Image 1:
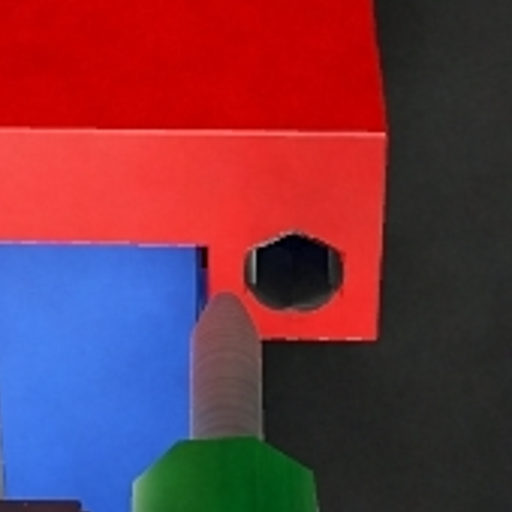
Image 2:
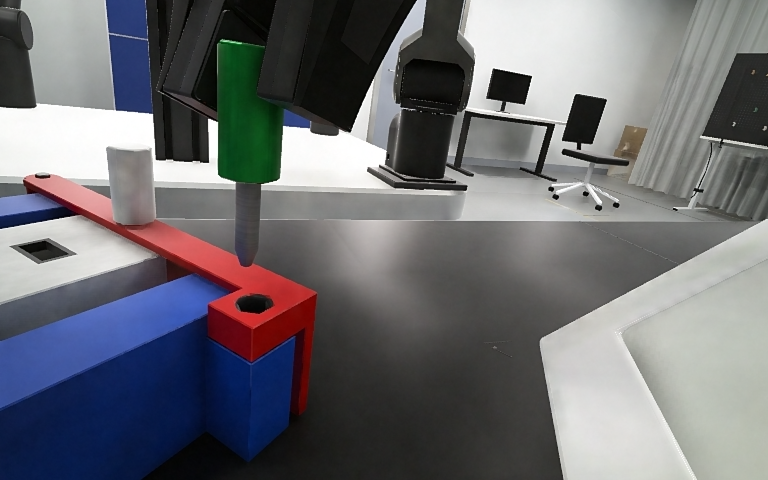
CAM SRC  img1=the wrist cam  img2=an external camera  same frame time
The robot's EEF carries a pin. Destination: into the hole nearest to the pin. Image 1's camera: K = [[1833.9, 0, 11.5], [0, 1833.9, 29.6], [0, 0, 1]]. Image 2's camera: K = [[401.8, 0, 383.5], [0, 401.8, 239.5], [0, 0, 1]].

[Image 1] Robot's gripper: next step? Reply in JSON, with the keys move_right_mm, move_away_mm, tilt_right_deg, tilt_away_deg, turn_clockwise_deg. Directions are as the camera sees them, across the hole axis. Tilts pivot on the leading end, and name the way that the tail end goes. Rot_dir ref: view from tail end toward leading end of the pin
{"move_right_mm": 6.2, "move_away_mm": 2.9, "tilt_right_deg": -1, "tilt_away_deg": 0, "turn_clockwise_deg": 0}
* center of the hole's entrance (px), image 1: (293, 274)
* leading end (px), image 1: (225, 301)
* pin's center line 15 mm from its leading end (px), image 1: (226, 417)
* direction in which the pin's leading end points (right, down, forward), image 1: [0.10, -0.51, 0.85]
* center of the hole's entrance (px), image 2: (254, 302)
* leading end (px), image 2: (246, 265)
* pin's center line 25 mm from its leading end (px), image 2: (248, 172)
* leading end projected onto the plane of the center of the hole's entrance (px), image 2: (245, 290)
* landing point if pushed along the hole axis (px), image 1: (226, 249)
